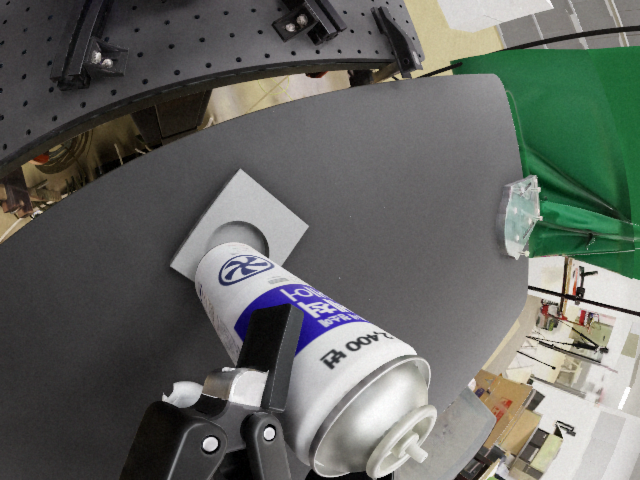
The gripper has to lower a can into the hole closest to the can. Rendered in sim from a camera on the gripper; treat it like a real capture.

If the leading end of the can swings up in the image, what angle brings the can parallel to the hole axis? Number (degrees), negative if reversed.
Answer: -5
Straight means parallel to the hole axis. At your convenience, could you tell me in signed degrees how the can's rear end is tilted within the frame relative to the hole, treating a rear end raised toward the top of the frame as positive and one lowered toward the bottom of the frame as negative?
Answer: -5°
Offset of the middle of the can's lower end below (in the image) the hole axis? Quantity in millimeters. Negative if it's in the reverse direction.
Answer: 13
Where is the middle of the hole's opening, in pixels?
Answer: [237, 255]
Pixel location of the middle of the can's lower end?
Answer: [229, 277]
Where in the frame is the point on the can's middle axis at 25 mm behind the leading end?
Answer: [239, 288]
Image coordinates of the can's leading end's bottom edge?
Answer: [231, 309]
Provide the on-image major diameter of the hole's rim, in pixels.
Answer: 68
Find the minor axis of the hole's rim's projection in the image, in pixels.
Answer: 64
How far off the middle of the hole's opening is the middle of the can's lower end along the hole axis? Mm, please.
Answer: Can't tell exactly from this far: probably 16 to 43 mm. A closer look would help.
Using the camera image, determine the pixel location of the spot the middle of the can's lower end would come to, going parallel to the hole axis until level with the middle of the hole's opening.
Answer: [224, 270]
